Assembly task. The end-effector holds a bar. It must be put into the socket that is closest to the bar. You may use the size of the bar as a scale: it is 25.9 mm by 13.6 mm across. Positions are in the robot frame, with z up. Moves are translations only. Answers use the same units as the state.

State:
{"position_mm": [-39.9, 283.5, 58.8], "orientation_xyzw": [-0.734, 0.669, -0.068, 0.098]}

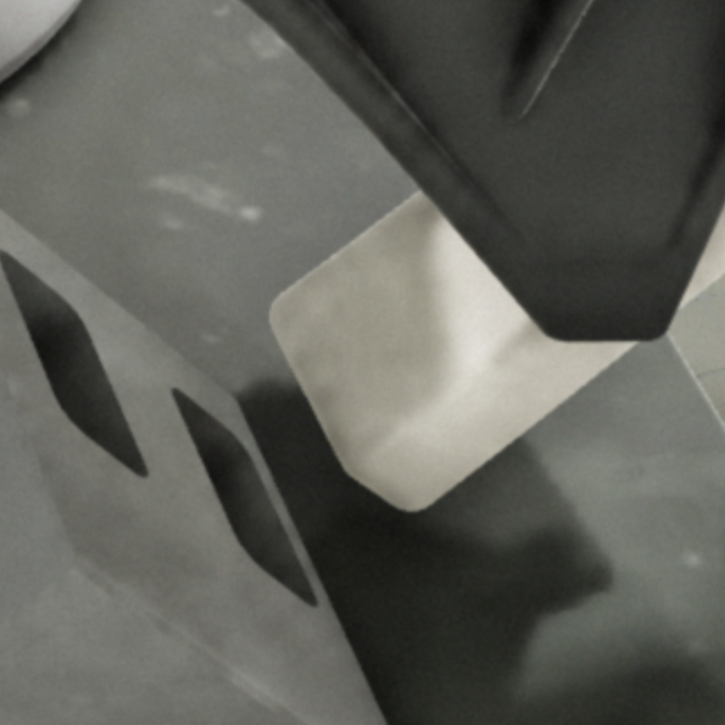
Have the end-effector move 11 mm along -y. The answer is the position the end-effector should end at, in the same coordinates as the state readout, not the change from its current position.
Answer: [-39.9, 272.5, 58.8]
